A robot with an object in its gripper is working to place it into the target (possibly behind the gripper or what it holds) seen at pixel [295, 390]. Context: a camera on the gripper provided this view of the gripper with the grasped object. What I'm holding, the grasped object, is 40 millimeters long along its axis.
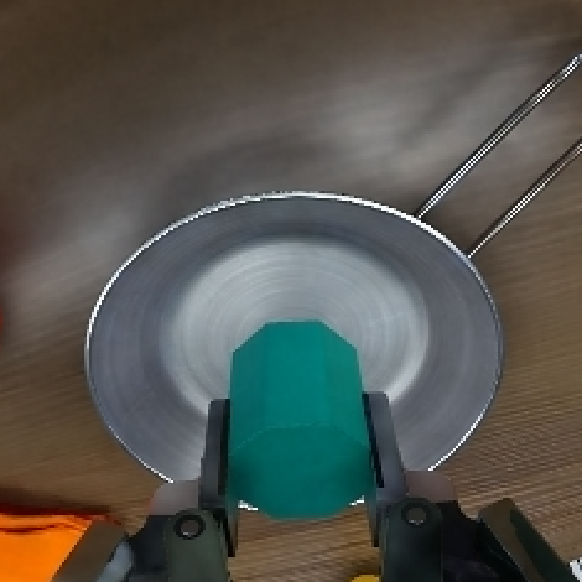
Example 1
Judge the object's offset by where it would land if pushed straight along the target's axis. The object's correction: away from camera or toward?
Away from the camera.
